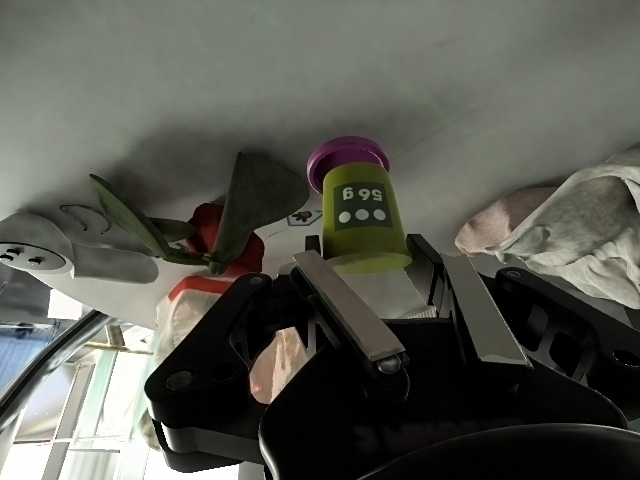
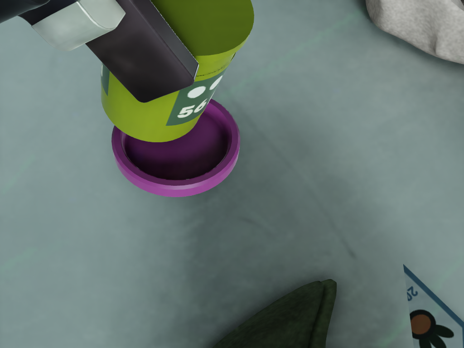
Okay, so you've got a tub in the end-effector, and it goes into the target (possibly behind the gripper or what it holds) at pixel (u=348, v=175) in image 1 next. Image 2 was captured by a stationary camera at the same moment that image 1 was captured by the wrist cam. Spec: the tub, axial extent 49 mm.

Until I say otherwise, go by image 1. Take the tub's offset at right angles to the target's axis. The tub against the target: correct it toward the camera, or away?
away

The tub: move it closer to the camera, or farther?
Farther
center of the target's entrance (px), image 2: [176, 134]
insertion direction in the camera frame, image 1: [-0.03, -0.86, 0.52]
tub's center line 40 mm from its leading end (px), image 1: [360, 247]
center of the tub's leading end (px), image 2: [151, 103]

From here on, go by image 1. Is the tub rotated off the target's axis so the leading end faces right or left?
right

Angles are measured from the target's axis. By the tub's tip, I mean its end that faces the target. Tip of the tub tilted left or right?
Right

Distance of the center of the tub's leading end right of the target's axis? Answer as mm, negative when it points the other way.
4.2

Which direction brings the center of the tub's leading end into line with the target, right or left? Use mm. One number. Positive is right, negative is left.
-4.2
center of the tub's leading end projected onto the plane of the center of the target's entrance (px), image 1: [354, 162]
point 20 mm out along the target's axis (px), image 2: [175, 99]
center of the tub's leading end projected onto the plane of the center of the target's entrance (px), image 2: [152, 124]
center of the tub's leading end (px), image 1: [356, 179]
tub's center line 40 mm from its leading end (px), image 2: [173, 24]
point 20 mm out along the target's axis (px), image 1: [351, 201]
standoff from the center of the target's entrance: 12.4 mm

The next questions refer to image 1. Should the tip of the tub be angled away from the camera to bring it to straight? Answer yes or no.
yes

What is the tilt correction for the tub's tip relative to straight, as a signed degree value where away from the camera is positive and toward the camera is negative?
+13°

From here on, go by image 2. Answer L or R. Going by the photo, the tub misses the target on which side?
L
